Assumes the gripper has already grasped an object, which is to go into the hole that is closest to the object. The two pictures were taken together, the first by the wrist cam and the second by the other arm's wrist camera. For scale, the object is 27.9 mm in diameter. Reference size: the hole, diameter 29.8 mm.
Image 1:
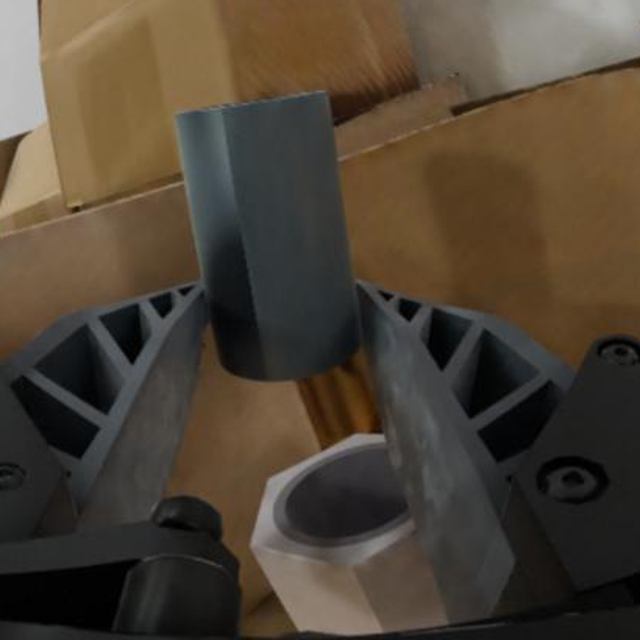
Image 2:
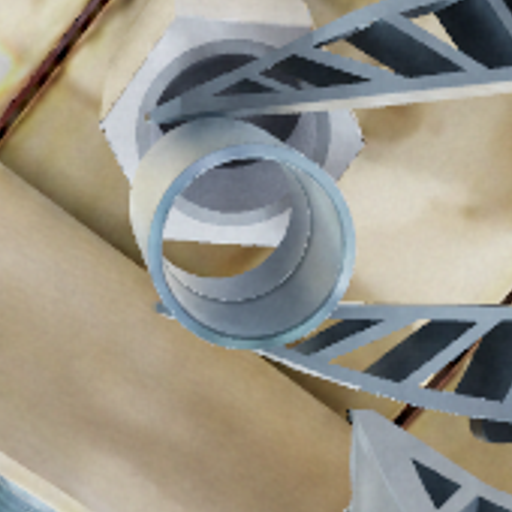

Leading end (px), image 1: x=290, y=347
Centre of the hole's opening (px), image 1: x=354, y=490
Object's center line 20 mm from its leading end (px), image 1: x=274, y=251
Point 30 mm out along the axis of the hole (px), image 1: x=307, y=374
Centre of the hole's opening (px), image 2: x=233, y=134
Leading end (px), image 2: x=216, y=203
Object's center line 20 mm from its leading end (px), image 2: x=229, y=220
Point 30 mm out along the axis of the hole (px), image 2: x=239, y=183
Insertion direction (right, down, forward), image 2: [0.00, -0.30, 0.95]
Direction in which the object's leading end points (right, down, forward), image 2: [-0.07, -0.12, 0.99]
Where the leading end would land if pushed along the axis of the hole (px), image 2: x=211, y=144
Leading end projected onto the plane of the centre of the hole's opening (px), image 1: x=344, y=482
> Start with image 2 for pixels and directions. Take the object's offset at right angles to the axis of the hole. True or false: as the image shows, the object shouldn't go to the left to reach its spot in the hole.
True
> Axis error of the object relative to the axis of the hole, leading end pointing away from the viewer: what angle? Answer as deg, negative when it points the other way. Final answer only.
10
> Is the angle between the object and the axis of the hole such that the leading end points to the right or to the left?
Left
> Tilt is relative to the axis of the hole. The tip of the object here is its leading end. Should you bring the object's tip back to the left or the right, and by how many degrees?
The right, 5°
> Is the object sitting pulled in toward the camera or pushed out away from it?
Pushed out away from the camera, 1.4 mm.
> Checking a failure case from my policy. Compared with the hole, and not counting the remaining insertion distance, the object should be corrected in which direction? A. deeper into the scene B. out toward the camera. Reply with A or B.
B
